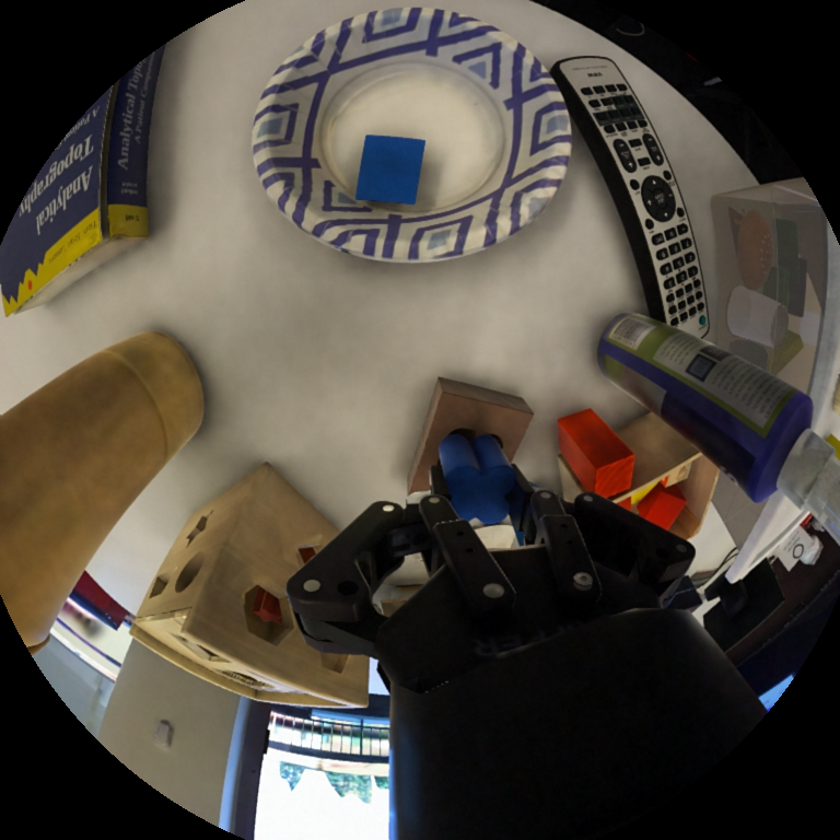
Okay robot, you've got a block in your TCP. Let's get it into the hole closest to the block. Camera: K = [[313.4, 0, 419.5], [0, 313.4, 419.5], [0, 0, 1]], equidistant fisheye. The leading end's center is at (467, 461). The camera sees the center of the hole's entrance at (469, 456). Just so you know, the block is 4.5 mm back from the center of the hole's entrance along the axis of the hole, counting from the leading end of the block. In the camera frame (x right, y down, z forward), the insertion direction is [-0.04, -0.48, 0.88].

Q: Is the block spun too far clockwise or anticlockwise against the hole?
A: anticlockwise
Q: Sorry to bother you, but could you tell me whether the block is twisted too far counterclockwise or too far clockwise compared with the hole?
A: Counterclockwise
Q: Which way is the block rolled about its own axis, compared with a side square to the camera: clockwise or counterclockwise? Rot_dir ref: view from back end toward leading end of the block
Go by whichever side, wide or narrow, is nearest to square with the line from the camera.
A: Clockwise
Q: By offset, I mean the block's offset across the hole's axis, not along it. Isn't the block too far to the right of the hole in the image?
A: No
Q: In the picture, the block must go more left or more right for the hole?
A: More right
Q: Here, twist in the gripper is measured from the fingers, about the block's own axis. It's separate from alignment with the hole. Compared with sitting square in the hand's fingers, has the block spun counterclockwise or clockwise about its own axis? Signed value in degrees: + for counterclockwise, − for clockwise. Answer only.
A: -0.7
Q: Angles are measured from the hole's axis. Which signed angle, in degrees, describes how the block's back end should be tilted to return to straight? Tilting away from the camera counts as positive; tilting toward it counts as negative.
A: +8.6°
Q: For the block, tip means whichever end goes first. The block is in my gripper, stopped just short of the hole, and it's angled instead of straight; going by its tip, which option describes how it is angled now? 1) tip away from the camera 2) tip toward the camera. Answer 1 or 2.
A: 1
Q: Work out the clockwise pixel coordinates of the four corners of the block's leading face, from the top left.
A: (439, 433), (499, 434), (492, 486), (436, 486)
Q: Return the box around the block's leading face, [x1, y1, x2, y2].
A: [436, 433, 499, 486]
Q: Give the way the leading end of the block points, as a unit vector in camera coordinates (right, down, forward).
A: [-0.02, -0.35, 0.94]
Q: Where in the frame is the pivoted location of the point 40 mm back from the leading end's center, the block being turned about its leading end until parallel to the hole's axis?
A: (480, 507)
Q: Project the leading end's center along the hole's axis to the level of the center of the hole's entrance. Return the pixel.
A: (466, 457)
